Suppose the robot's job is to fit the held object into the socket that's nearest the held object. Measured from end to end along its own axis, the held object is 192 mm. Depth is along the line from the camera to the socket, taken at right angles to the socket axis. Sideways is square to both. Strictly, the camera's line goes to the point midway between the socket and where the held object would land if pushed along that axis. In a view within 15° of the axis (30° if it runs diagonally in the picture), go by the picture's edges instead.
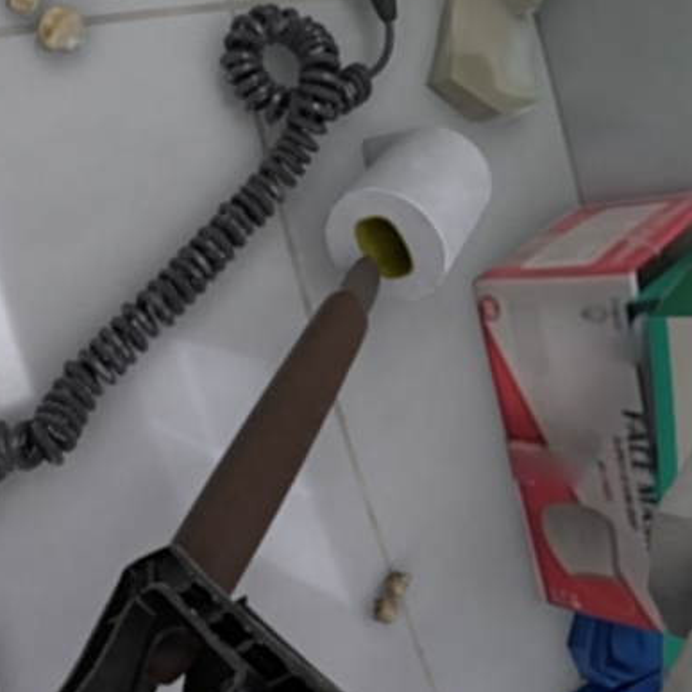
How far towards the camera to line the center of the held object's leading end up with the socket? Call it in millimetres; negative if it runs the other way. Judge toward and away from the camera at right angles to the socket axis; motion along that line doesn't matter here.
6.3
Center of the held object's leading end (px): (374, 264)
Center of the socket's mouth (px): (383, 248)
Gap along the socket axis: 2.3 mm
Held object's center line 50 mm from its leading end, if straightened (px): (302, 356)
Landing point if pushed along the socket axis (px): (377, 260)
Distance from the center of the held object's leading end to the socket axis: 6.3 mm
